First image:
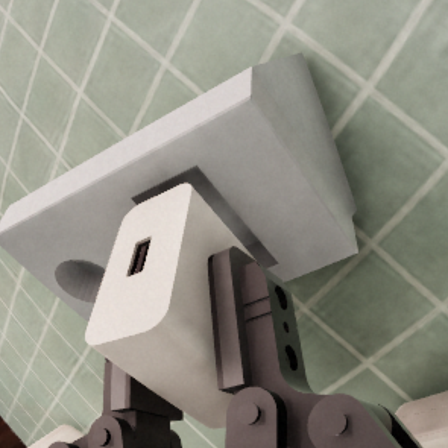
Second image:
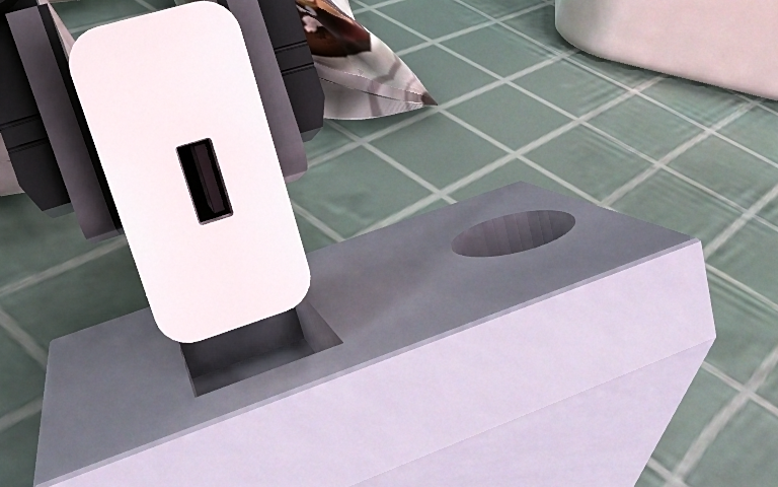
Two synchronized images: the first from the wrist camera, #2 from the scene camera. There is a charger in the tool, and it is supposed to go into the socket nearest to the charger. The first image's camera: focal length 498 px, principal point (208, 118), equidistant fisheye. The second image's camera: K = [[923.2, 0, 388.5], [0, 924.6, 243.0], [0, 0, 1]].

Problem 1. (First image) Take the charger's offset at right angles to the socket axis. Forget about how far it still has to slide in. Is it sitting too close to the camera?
Yes

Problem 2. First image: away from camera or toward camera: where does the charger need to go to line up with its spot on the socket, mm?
away from camera, 3.2 mm

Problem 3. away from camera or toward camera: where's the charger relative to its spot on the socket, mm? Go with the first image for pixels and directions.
toward camera, 3.2 mm
